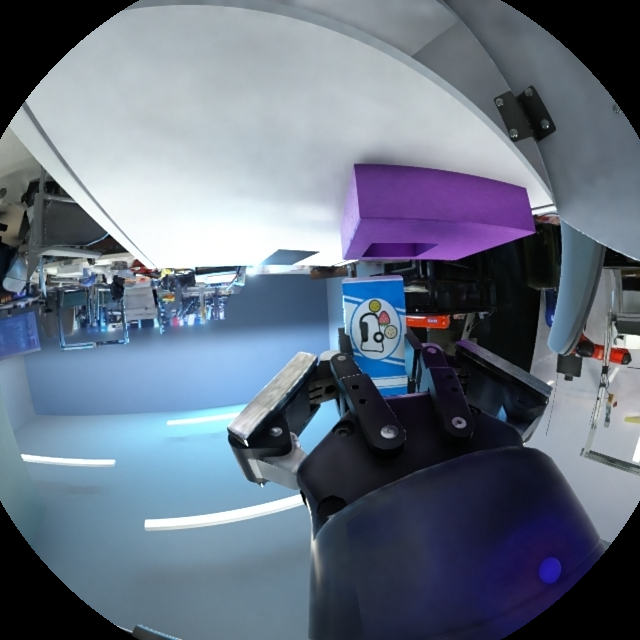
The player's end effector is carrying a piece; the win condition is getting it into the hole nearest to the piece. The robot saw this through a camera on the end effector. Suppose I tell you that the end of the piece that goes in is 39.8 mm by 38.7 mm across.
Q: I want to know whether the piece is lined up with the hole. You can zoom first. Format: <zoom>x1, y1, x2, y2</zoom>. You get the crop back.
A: <zoom>280, 190, 500, 410</zoom>
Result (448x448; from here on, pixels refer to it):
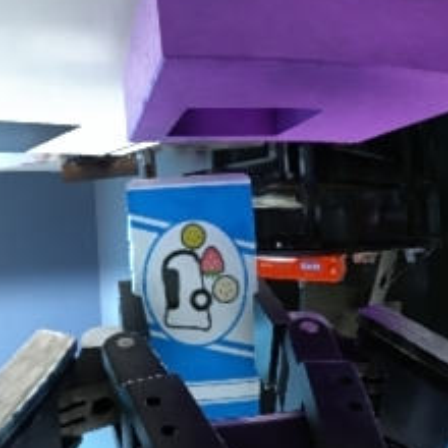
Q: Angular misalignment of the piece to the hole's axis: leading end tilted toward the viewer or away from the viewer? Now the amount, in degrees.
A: Toward, 1 deg
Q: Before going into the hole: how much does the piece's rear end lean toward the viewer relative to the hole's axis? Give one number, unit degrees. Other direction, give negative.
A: -1
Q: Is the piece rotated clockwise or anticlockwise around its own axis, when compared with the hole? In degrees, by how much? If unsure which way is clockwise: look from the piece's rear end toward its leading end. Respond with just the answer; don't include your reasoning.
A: Anticlockwise, 6 deg
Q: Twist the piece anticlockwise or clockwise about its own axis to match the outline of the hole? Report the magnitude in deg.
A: Clockwise, 6 deg
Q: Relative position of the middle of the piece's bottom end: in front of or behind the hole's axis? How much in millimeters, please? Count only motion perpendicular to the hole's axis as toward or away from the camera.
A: Unclear from this view: somewhere between 2.0 mm behind and 15.0 mm behind. I'd look again from closer, or from another side.
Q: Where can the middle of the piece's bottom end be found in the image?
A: (183, 181)
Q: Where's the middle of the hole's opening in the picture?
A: (239, 123)
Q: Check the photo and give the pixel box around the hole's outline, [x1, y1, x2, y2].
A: [164, 107, 328, 137]
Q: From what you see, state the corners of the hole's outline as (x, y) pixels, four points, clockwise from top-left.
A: (187, 107), (328, 109), (276, 136), (164, 137)
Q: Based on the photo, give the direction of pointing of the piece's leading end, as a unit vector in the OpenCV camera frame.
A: [-0.08, -1.00, -0.06]
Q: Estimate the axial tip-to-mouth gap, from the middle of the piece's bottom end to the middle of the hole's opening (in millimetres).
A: 16.6 mm
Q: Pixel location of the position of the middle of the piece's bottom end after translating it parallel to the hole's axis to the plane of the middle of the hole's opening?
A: (180, 133)
